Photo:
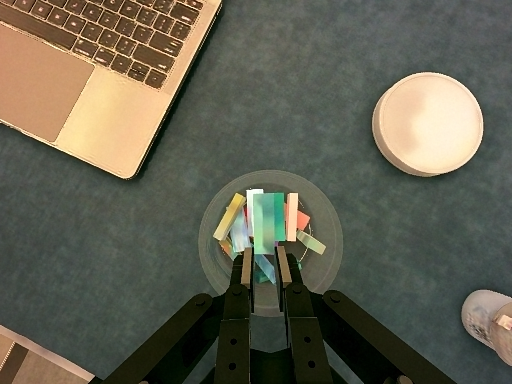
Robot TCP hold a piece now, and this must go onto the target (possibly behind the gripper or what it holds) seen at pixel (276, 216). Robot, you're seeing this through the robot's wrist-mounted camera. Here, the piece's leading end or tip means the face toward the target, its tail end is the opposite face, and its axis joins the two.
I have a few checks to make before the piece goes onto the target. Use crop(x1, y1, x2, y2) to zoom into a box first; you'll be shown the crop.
crop(210, 150, 320, 260)
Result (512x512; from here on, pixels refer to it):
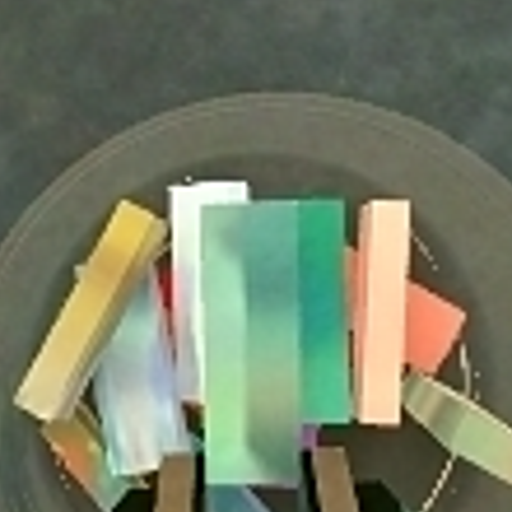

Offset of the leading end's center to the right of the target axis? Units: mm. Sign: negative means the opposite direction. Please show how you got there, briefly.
Leading end at (249, 337), target at (309, 310)
Gap along the axis ≈ 33.6 mm
Pushed straight on, it lands at (242, 329)
Its miss has a component of 66.5 px to the left
Scale that way ≈ 5.33 px/mm
Offset = 66.5 / 5.33 = 12.5 mm
Answer: -12.5

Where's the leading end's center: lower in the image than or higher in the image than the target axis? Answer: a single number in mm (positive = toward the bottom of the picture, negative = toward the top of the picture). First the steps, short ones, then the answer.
Leading end at (249, 337), target at (309, 310)
Gap along the axis ≈ 33.6 mm
Pushed straight on, it lands at (242, 329)
Its miss has a component of 18.8 px toward the bottom of the picture
Scale that way ≈ 5.36 px/mm
Offset = 18.8 / 5.36 = 3.5 mm
Answer: +3.5

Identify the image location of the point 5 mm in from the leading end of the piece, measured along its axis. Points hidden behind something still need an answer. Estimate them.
(251, 341)

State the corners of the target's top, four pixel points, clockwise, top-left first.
(266, 199), (344, 197), (352, 424), (273, 426)

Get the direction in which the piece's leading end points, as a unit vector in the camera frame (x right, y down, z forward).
[-0.03, 0.03, 1.00]

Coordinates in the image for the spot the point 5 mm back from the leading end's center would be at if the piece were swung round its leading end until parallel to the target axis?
(250, 339)
